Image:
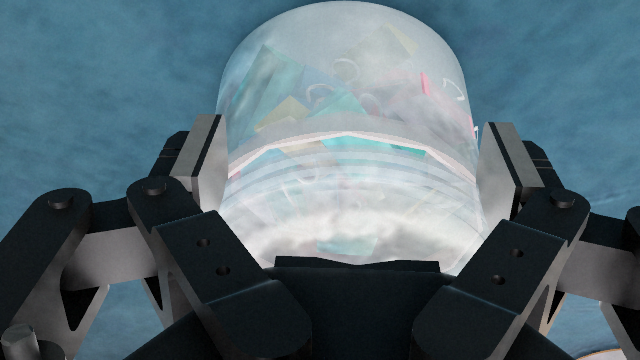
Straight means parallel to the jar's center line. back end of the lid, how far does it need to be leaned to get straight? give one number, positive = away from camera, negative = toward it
+4°
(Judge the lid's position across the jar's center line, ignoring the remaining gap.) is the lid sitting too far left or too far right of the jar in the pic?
too far right
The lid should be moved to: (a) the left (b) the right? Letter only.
a
